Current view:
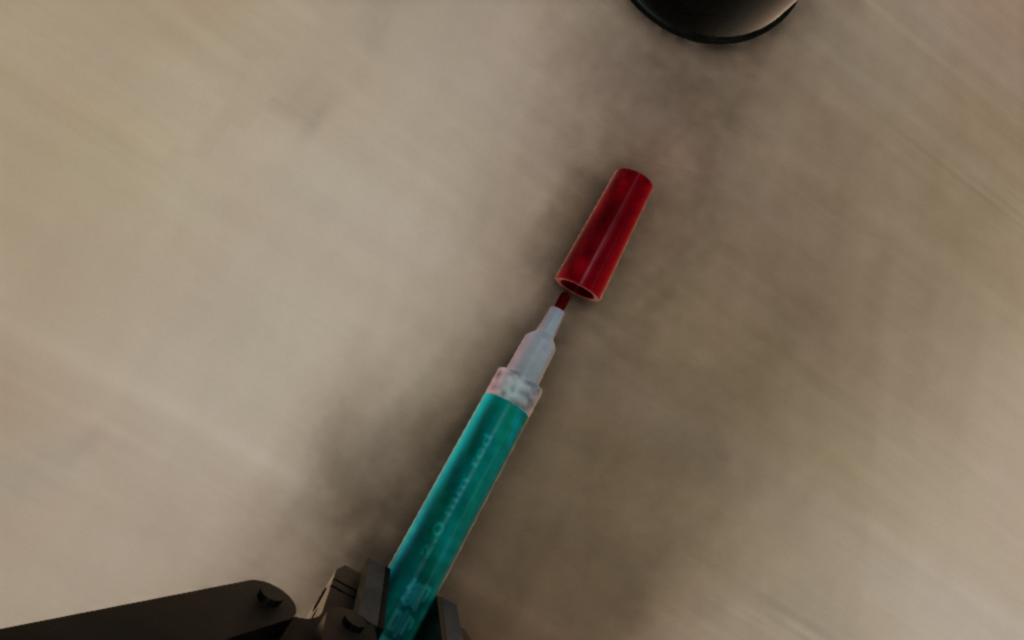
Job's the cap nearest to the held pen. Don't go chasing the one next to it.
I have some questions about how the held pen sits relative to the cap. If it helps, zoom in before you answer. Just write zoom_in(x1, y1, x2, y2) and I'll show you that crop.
zoom_in(500, 250, 620, 370)
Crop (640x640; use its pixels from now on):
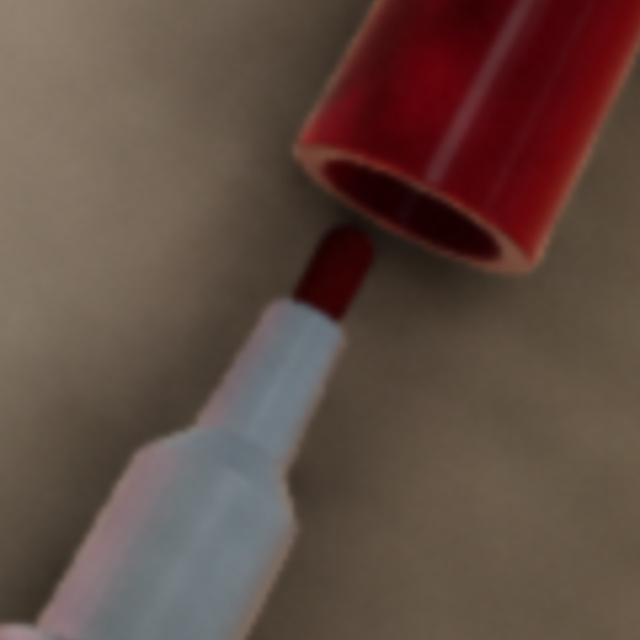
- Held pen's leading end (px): (357, 231)
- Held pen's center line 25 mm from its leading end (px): (179, 563)
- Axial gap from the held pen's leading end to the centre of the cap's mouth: 2 mm
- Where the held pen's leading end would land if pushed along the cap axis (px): (372, 203)

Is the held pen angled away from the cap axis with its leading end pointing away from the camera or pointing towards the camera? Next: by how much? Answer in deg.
Away, 12.2°

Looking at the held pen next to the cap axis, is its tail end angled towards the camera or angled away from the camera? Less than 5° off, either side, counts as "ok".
Towards

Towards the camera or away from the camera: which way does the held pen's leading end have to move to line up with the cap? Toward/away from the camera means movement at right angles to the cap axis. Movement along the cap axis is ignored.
Towards

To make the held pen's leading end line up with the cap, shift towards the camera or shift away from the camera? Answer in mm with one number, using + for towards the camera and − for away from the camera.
4
